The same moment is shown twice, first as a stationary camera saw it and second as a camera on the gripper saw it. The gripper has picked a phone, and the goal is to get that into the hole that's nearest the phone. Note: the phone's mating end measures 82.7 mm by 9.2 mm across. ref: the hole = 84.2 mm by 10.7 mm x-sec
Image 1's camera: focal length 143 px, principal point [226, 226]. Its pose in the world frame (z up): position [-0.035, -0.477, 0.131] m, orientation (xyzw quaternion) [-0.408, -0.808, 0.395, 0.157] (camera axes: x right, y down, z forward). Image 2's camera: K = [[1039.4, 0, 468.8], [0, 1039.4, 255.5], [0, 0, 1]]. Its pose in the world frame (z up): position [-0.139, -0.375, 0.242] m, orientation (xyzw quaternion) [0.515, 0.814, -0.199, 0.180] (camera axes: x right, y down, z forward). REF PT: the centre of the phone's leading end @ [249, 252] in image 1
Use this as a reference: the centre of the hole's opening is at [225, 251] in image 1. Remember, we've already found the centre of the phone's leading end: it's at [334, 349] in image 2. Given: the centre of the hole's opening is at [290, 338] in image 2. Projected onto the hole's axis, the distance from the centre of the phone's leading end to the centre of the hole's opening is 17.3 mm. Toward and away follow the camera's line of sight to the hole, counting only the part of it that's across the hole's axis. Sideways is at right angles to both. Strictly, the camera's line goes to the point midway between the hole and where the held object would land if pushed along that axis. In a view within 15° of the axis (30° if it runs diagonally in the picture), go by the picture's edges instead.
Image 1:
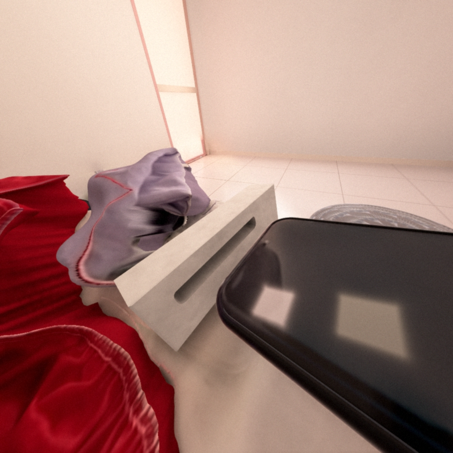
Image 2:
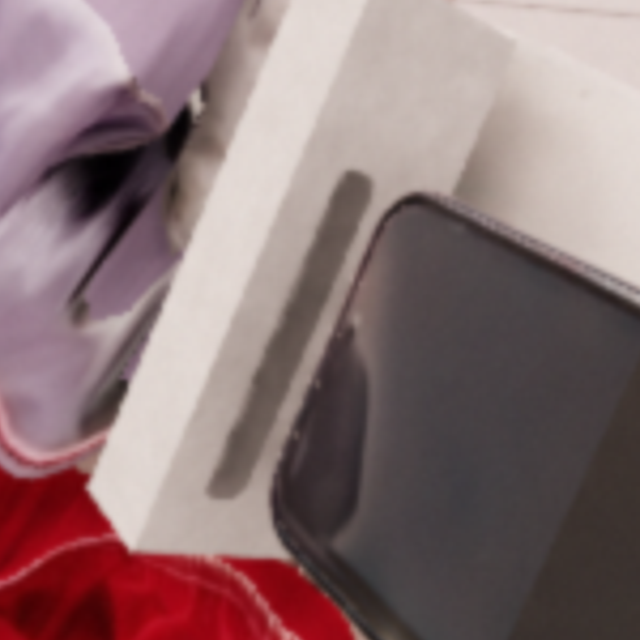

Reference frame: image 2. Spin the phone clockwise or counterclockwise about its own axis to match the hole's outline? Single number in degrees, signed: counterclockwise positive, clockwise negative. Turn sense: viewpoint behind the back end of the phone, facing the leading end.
-1

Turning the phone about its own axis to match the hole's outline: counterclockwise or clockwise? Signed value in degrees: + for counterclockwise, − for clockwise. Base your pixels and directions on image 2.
-1

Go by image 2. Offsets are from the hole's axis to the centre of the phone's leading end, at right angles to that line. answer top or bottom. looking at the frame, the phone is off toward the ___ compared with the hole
top

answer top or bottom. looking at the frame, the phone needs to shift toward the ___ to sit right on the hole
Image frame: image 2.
bottom

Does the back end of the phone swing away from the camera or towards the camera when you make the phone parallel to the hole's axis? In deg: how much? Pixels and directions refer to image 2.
0°
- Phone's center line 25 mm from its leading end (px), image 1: [290, 264]
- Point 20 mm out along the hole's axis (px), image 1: [249, 259]
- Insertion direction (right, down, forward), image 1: [-0.74, -0.14, 0.66]
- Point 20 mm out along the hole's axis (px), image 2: [334, 374]
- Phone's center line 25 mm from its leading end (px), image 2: [398, 398]
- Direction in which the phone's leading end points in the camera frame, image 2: [-0.61, -0.33, 0.71]
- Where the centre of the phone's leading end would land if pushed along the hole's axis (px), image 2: [296, 319]
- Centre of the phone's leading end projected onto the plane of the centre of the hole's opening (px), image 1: [229, 246]

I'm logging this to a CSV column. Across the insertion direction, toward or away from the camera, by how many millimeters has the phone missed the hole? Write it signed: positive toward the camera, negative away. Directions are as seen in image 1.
-3
